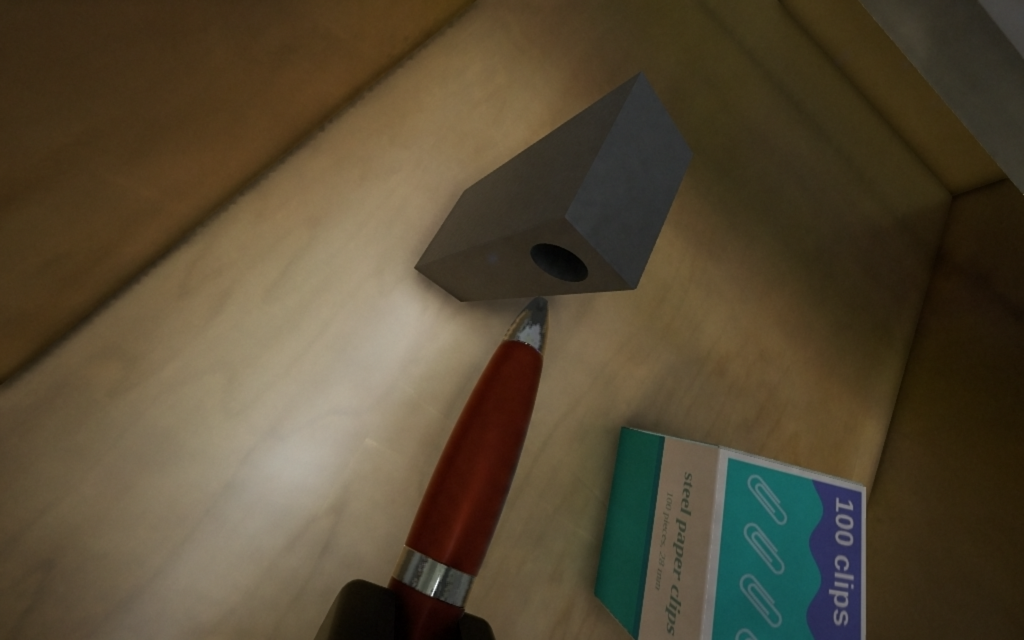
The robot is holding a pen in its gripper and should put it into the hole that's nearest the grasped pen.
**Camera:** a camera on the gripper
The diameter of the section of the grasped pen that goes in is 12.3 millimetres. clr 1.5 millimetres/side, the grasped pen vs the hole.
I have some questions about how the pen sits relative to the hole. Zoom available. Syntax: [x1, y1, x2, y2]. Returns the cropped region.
[370, 200, 680, 510]
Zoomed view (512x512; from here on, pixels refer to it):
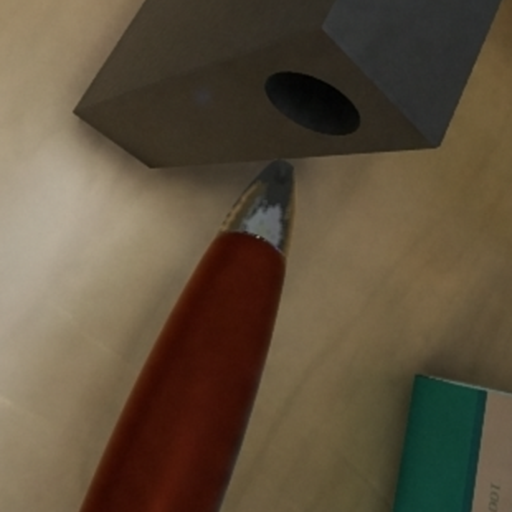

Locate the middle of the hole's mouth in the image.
(311, 105)

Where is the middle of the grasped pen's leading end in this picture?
(283, 167)

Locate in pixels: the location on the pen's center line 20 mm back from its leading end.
(235, 286)

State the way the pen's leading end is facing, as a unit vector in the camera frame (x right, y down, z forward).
[0.34, -0.76, 0.56]

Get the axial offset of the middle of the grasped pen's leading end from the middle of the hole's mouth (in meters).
0.011

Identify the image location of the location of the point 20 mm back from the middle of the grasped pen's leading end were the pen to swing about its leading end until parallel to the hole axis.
(218, 294)

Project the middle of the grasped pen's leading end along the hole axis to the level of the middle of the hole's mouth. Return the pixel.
(314, 106)

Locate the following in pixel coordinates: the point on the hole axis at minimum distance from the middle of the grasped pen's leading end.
(280, 166)

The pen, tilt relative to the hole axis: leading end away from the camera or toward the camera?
away

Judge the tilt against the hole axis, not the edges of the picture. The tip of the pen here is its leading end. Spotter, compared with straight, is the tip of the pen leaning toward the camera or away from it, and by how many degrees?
Away from the camera, 18°

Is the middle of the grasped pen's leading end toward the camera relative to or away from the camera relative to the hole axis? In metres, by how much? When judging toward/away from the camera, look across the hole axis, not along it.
0.000 m

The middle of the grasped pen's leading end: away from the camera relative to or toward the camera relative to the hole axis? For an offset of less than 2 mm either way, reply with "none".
none

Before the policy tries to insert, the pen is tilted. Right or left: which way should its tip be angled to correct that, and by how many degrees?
Right, 4 degrees

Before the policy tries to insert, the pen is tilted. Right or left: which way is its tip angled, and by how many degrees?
Left, 4 degrees
